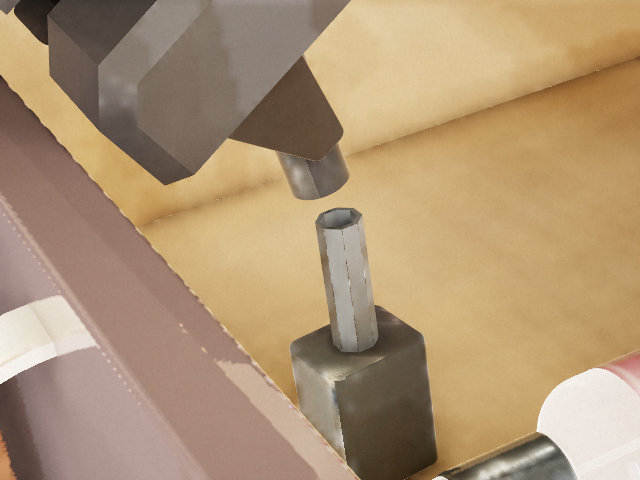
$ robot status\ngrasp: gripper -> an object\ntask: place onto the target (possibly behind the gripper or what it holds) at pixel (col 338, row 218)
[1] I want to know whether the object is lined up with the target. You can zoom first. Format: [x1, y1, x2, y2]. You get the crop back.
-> [270, 130, 390, 250]
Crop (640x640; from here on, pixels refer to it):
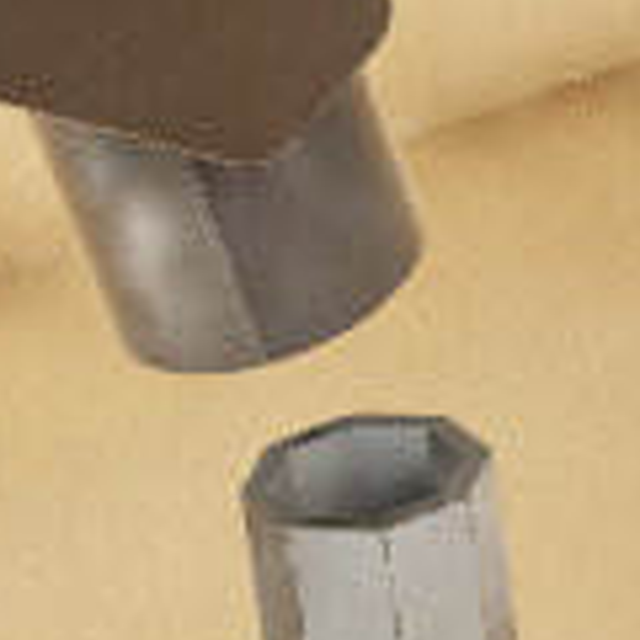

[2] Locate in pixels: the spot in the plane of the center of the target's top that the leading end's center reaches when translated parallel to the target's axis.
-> (284, 396)

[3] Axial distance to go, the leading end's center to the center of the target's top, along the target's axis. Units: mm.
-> 7.2 mm

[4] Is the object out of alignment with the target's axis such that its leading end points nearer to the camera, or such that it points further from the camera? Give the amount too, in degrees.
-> 5° further

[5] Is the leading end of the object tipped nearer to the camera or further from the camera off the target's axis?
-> Further

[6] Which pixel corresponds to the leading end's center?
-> (266, 273)

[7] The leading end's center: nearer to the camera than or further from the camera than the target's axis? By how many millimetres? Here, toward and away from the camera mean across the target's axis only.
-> 9.3 mm further

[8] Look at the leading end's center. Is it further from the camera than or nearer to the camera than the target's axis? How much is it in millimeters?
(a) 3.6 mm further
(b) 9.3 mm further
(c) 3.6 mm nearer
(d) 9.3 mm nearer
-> b

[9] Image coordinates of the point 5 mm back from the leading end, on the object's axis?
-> (236, 194)

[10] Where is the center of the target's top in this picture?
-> (366, 471)

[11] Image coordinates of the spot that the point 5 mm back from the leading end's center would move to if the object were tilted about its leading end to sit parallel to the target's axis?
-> (254, 186)
